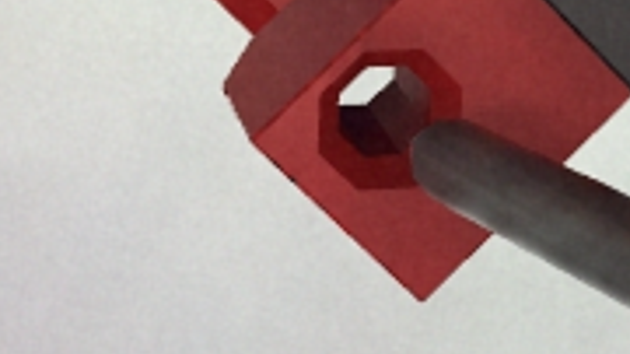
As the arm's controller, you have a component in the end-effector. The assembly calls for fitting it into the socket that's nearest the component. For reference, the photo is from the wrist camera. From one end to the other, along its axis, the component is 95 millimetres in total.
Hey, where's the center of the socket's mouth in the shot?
(390, 120)
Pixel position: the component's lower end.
(422, 145)
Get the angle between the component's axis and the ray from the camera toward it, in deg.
27°
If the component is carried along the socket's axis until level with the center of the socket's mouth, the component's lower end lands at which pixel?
(417, 136)
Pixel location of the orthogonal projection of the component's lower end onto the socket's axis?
(396, 128)
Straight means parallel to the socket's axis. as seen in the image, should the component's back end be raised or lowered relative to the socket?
it should be lowered.
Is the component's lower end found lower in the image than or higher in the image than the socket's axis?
lower
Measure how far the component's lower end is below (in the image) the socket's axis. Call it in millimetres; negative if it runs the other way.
1.6
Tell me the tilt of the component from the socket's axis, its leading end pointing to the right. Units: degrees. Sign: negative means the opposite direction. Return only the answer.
-10
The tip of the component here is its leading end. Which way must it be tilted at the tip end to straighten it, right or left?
right
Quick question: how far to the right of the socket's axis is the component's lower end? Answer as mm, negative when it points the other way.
2.1
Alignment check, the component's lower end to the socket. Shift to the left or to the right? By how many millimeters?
left, 2.1 mm
